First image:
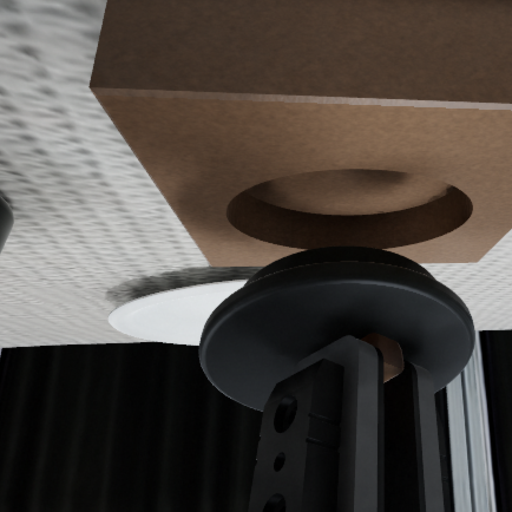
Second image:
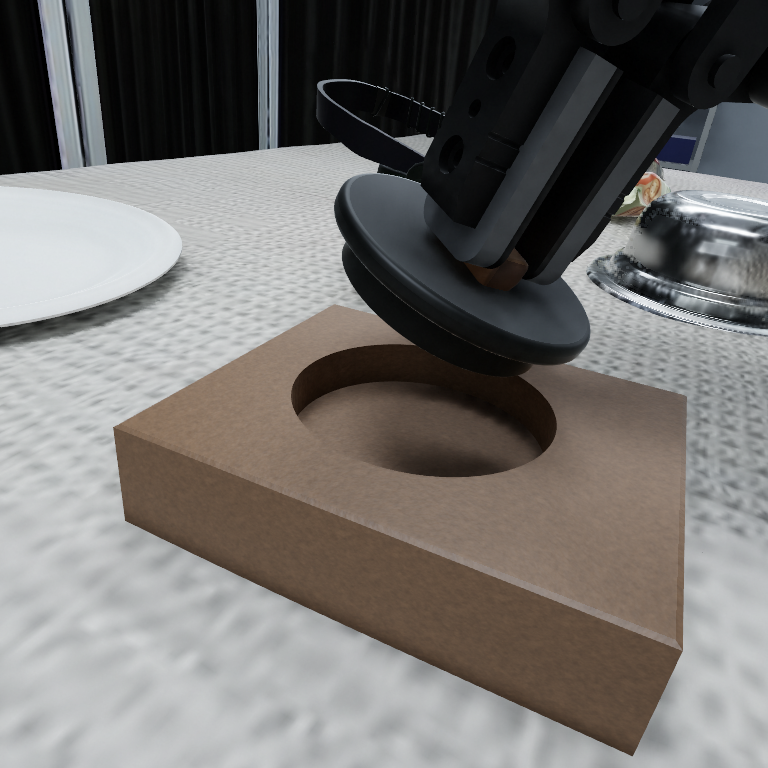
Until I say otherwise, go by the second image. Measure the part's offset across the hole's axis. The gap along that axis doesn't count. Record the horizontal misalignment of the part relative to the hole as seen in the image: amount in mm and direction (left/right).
1 mm right
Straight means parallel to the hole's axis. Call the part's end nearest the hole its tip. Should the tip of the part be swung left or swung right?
It should be swung right.
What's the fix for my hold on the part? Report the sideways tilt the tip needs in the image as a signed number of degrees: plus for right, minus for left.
23°
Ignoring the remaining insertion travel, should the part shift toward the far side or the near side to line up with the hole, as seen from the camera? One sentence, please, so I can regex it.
It should shift toward the near side.
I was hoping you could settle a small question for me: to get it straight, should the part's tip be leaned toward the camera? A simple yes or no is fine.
Yes
